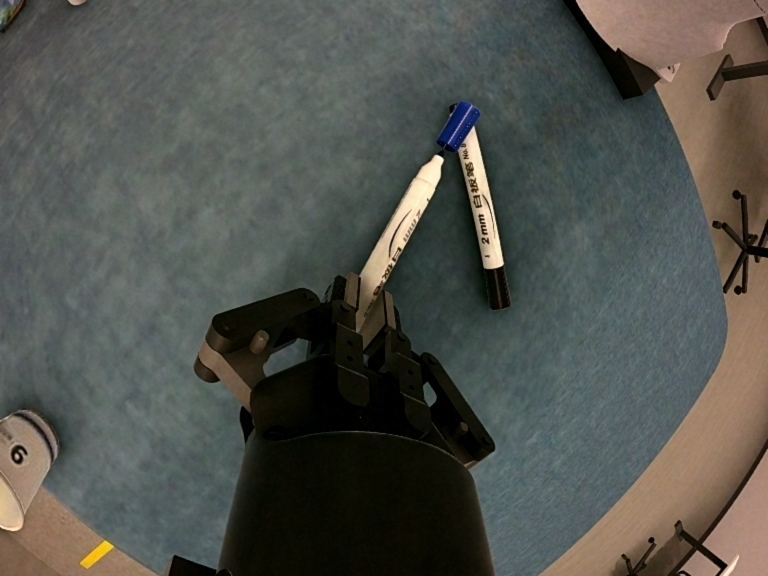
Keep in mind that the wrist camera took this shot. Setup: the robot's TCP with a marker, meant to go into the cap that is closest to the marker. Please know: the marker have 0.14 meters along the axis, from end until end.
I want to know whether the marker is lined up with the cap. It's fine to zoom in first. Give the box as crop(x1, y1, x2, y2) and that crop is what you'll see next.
crop(390, 120, 490, 220)
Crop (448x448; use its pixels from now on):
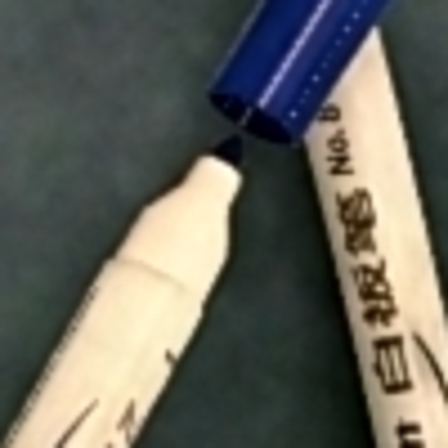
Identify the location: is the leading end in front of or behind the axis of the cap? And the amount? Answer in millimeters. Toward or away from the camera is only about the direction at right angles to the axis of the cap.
Unclear from this view: somewhere between 5.0 mm in front and 5.0 mm behind. A closer look or another angle would help.
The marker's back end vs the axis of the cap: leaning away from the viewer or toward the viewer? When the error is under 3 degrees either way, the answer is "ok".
Toward
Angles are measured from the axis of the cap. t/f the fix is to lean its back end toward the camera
false
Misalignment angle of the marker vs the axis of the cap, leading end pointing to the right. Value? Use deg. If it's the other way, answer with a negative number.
-2
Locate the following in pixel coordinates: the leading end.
(237, 138)
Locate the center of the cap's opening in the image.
(251, 119)
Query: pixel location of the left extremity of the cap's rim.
(211, 94)
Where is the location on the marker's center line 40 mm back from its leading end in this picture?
(106, 373)
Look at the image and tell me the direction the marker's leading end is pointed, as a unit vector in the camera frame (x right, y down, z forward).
[0.48, -0.88, 0.06]
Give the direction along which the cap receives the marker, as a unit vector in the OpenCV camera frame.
[0.51, -0.85, -0.15]
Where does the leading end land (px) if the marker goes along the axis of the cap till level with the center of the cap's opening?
(248, 120)
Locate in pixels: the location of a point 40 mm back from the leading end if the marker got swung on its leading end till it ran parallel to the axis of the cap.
(91, 378)
